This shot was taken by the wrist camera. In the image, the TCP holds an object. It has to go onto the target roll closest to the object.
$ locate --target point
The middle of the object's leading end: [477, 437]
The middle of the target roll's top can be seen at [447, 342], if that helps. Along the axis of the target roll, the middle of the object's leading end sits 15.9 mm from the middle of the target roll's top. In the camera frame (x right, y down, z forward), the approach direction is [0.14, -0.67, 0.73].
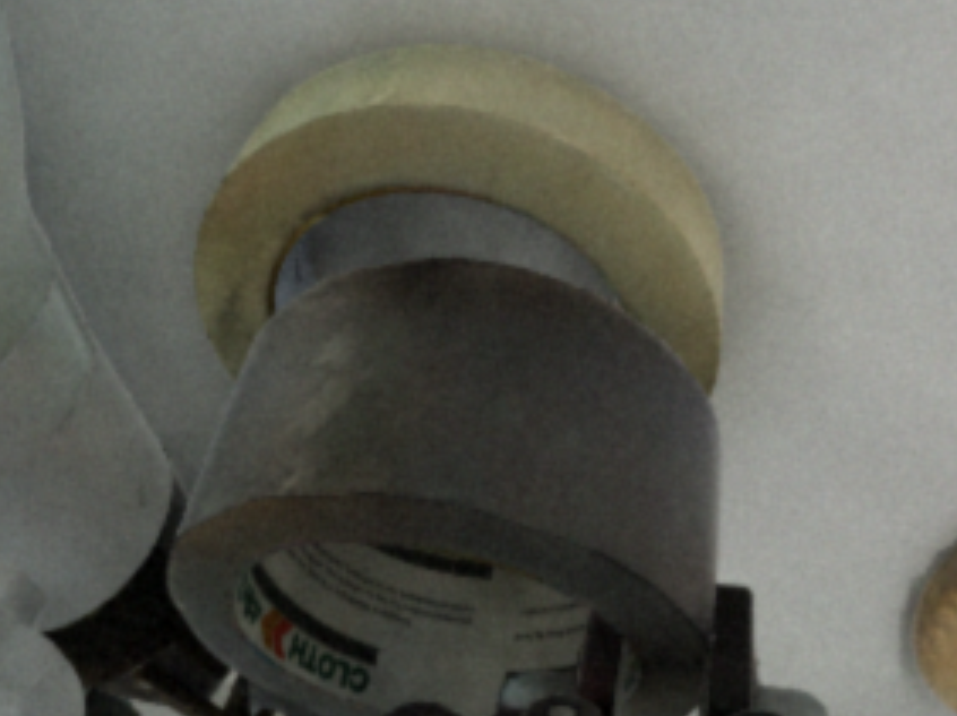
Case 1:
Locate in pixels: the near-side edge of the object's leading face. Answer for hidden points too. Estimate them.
[532, 267]

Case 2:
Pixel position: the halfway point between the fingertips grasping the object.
[673, 628]

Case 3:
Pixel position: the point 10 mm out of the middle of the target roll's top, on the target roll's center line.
[436, 375]

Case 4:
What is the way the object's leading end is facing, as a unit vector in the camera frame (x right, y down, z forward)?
[0.12, -0.72, 0.68]

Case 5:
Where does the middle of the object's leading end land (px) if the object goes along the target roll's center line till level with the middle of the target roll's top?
[491, 383]

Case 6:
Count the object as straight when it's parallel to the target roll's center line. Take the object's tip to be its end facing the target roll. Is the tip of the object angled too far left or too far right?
Too far left

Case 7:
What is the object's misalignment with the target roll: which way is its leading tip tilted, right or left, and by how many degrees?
Left, 2 degrees

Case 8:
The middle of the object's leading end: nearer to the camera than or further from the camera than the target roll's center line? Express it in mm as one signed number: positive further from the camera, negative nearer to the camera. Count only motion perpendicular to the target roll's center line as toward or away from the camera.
8.7

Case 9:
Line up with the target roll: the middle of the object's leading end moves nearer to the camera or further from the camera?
nearer

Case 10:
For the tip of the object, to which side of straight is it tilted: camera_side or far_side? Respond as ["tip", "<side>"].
["tip", "camera_side"]

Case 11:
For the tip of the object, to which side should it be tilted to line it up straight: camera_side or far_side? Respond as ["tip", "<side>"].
["tip", "far_side"]
